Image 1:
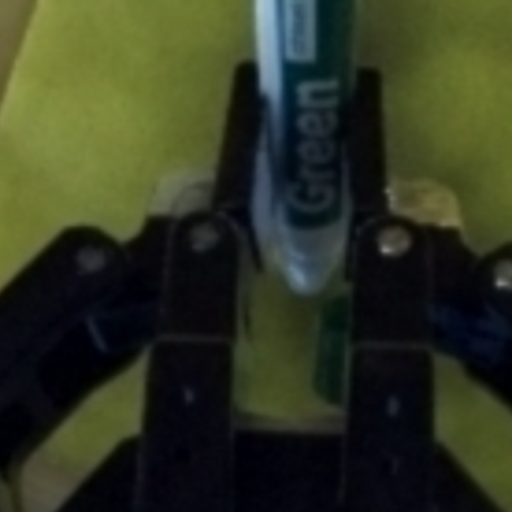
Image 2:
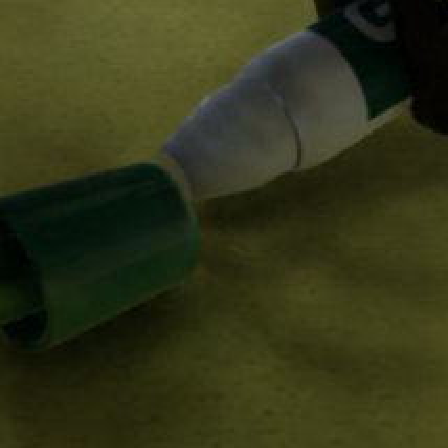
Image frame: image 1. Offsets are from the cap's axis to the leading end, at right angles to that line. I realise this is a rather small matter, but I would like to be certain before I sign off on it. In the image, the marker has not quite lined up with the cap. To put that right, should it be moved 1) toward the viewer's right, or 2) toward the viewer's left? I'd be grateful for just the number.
1
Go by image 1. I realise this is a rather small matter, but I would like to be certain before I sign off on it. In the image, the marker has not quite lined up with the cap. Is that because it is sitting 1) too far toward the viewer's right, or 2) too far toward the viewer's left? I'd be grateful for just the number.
2
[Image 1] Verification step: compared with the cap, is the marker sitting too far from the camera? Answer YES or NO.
YES
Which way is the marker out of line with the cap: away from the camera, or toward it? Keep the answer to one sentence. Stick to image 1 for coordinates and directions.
It is out of line away from the camera.
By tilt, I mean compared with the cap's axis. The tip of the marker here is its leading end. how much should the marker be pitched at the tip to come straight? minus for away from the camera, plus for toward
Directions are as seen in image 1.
+12.9°
